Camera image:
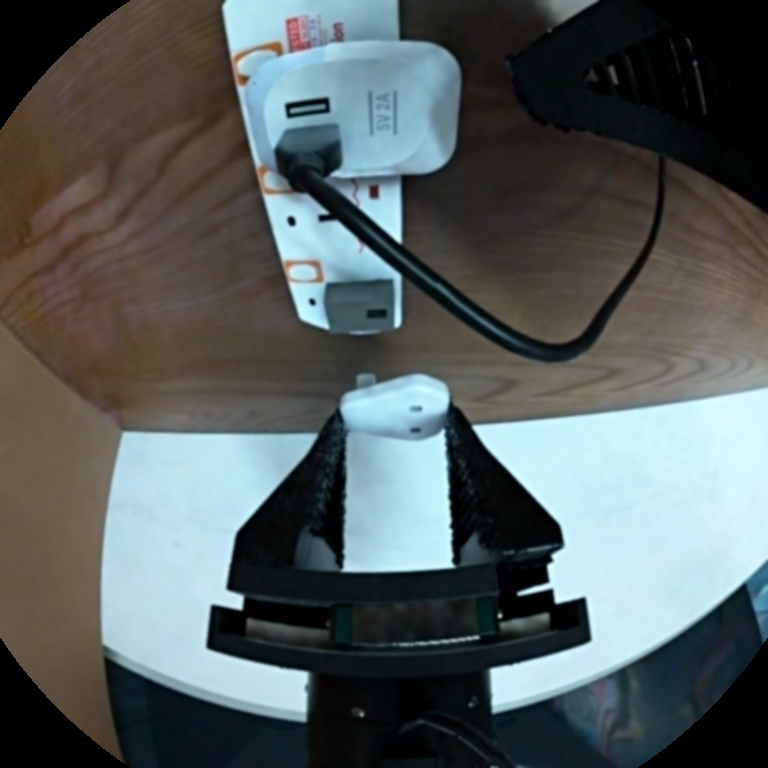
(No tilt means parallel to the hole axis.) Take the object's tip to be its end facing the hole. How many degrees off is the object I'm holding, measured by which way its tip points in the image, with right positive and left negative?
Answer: 2°

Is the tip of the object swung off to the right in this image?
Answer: Yes.

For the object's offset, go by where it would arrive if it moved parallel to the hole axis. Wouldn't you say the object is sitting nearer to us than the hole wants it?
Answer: No

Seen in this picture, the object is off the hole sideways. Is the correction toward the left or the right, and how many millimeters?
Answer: Toward the right, 5.5 mm

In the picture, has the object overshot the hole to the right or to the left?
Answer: It has overshot to the left.

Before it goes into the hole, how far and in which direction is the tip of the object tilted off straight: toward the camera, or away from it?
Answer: 3° away from the camera

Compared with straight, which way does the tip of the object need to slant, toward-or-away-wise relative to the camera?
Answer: Toward the camera

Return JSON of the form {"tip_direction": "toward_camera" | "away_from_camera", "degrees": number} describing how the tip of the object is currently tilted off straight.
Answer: {"tip_direction": "away_from_camera", "degrees": 3}
